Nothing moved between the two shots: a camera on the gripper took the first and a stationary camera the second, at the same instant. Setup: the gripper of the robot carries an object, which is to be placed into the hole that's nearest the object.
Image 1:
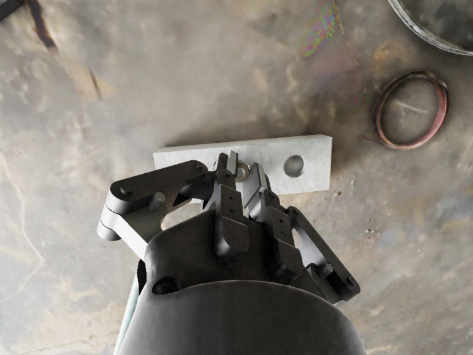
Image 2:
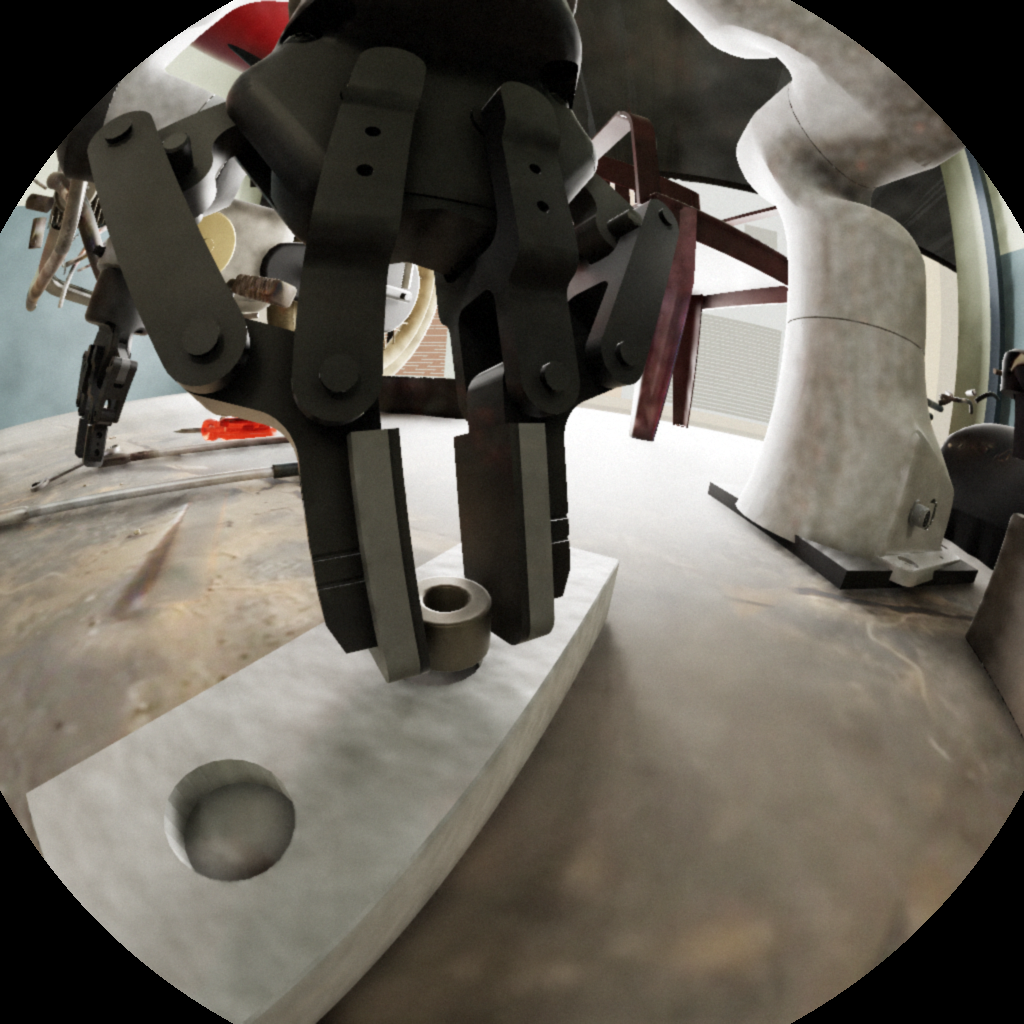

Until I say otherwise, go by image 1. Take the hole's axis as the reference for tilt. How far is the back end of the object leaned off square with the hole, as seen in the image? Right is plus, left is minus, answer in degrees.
2°
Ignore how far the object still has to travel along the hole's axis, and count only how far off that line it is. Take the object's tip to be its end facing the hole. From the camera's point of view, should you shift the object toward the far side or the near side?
The far side
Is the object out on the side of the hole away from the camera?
No
